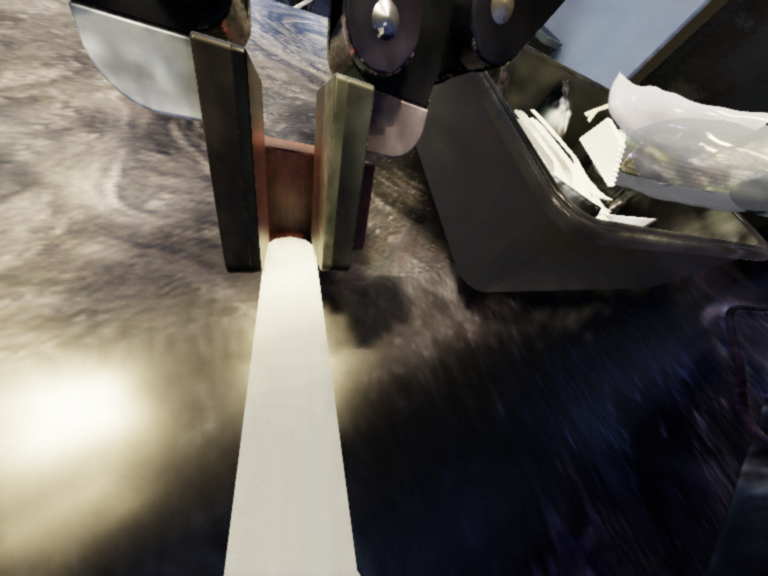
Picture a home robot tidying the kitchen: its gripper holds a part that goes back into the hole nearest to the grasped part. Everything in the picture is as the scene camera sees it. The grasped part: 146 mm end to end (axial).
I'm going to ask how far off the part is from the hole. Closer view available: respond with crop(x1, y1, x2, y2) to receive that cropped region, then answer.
crop(210, 200, 370, 360)
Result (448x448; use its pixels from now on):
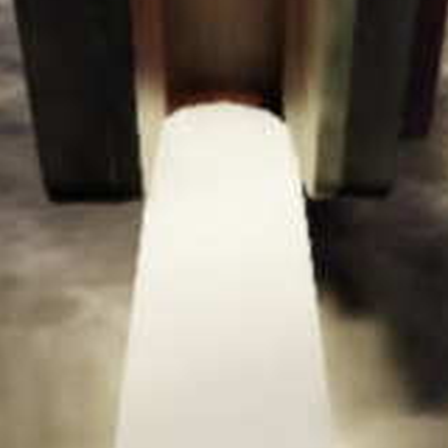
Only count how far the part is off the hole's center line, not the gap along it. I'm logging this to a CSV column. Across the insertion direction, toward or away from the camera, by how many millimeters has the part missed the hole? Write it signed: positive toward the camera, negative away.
0.6
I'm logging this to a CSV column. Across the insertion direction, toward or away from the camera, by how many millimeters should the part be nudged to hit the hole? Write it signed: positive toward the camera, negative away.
-0.6
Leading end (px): (224, 108)
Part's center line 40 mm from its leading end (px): (243, 357)
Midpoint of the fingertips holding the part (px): (230, 159)
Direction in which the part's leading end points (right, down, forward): [-0.34, -0.53, 0.78]
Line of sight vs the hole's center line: 21°
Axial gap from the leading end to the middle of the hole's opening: 4.9 mm
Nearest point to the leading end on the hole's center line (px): (204, 113)
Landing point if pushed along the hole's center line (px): (223, 92)
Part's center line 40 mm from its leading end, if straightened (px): (245, 361)
